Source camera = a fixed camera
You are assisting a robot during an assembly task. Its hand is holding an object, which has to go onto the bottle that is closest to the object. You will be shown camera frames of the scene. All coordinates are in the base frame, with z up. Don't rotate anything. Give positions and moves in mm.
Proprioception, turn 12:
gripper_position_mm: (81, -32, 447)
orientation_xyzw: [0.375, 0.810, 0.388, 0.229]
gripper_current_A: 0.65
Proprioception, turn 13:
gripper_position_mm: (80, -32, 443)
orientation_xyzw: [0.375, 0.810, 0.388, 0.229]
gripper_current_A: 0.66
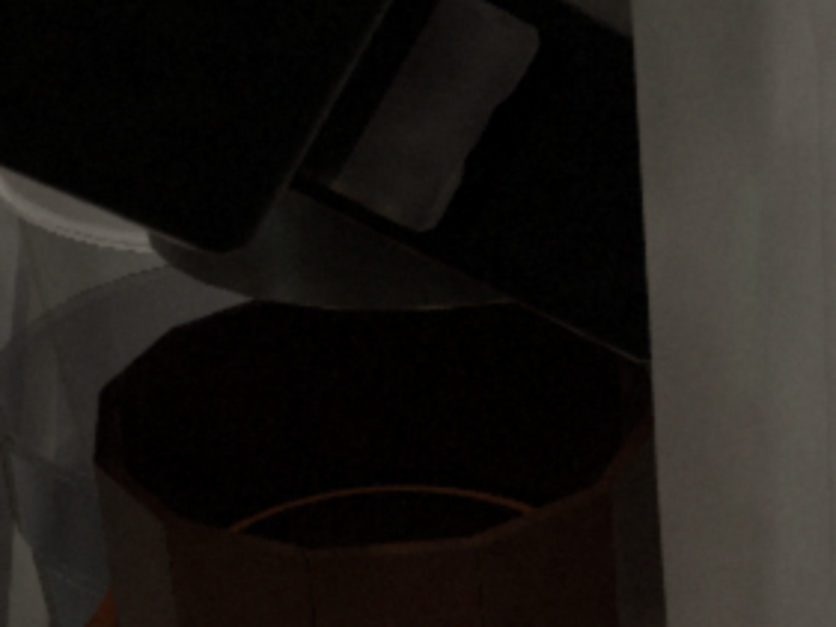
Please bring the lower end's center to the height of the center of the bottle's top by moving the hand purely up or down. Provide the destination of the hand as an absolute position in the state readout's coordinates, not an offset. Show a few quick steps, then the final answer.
Now at (80, -32, 443)
Move by (0, 0, -9)
x: 80 + 0 = 80
y: -32 + 0 = -32
z: 443 - 9 = 434
=> (80, -32, 434)
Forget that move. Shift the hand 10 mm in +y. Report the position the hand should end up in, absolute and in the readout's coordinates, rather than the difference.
(80, -22, 443)
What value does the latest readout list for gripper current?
0.66 A
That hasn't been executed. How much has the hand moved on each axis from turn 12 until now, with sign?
(-1, 0, -4)
